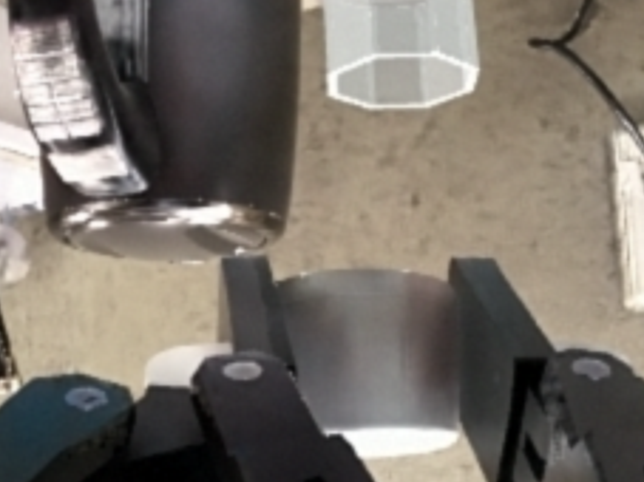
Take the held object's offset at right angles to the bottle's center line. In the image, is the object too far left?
Yes
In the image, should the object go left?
No
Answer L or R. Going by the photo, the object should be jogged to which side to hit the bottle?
R
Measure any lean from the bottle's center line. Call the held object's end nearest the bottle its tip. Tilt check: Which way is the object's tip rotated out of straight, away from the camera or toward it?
The tip is rotated 5° away from the camera.
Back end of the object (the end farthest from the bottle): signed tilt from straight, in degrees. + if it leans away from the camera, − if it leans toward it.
-5°
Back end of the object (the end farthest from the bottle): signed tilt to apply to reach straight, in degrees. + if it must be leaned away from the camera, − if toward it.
5°
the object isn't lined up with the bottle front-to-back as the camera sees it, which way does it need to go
back, away from the camera
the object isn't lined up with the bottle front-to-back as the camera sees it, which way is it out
forward, toward the camera
